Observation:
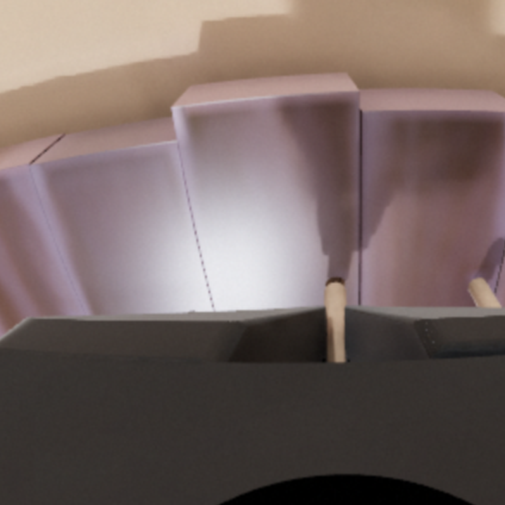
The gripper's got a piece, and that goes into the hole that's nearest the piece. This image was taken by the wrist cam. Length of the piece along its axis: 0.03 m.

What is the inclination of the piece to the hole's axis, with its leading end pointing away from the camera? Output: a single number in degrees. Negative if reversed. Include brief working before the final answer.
Leading end at (335, 288)
20 mm back along its center line: (336, 349)
If it were straight, that would be at (344, 343)
The difference has a component of 5.1 px away from the camera
At about 3.08 px/mm, that's 5.1 / 3.08 = 1.7 mm
Its rear end leans asin(1.7 / 20) = 5° that way, so its leading end points towards the camera
So: -5
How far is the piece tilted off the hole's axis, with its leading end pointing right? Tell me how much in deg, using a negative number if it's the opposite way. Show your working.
Leading end at (335, 288)
20 mm back along its center line: (336, 349)
If it were straight, that would be at (344, 343)
The difference has a component of 9.5 px left
At about 4.44 px/mm, that's 9.5 / 4.44 = 2.1 mm
Its rear end leans asin(2.1 / 20) = 6° that way, so its leading end points right
So: 6
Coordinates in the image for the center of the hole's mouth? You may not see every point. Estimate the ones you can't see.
(335, 285)
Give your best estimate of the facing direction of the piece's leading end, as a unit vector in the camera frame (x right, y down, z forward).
[-0.02, -0.66, 0.75]
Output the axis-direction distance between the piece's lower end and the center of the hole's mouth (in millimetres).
2.4 mm
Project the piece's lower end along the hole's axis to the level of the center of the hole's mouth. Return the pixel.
(334, 283)
